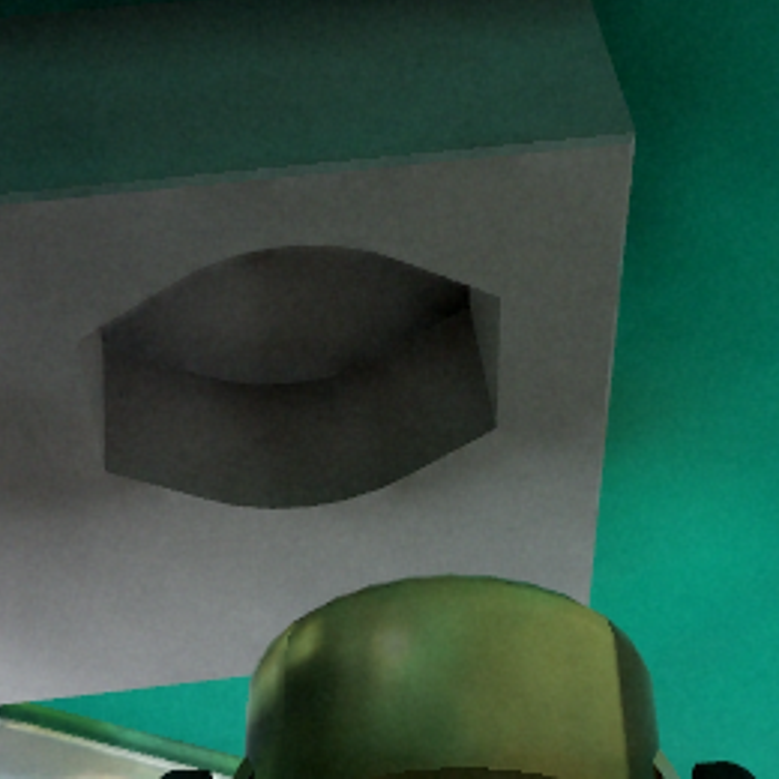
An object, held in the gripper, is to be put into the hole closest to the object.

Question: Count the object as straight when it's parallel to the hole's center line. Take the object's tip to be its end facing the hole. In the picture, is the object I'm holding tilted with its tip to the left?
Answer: No
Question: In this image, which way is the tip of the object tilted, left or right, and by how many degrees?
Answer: Right, 6.9 degrees
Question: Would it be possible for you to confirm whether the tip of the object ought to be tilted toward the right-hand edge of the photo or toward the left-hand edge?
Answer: It ought to be tilted toward the left-hand edge.
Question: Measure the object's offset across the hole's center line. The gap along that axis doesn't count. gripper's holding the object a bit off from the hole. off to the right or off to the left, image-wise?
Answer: to the right
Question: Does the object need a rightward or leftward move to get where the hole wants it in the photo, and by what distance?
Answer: Leftward, 8 mm
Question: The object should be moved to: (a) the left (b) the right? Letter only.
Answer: a
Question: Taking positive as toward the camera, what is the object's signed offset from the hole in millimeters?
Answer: -3 mm
